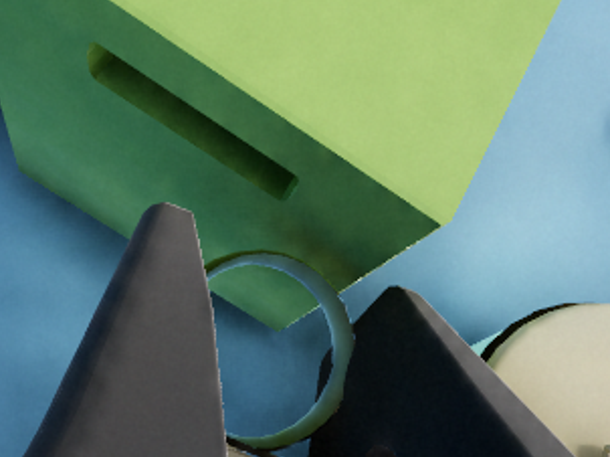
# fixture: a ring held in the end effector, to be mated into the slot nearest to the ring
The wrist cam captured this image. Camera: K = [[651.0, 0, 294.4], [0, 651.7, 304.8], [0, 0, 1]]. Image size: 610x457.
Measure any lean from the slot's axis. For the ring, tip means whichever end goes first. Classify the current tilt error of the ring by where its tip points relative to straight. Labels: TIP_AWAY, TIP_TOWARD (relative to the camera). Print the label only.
TIP_TOWARD
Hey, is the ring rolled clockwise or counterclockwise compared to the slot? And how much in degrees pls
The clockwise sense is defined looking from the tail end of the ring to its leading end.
8.1 degrees clockwise
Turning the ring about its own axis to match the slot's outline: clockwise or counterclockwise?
counterclockwise
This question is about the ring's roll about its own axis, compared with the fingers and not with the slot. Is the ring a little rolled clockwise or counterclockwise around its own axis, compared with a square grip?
counterclockwise
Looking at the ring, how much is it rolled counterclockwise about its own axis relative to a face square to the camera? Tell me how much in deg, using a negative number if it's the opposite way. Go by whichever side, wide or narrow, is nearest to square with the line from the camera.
-17.0
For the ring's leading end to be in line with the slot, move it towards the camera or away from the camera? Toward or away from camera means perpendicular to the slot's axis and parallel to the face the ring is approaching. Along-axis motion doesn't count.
towards
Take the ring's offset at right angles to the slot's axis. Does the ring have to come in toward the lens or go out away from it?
in
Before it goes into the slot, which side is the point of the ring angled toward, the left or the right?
It's angled toward the left.
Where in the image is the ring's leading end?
[296, 260]
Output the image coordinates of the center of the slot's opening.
[193, 126]
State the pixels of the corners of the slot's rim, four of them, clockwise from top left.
[86, 36], [304, 181], [286, 205], [87, 74]
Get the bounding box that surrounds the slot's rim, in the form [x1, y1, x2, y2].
[86, 36, 304, 205]
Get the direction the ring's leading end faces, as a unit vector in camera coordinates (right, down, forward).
[0.37, -0.91, 0.22]
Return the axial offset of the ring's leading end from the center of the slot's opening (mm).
1.3
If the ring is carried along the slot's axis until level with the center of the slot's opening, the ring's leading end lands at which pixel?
[302, 249]
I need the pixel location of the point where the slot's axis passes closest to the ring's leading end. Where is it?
[185, 138]
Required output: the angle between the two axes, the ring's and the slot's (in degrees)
9.7
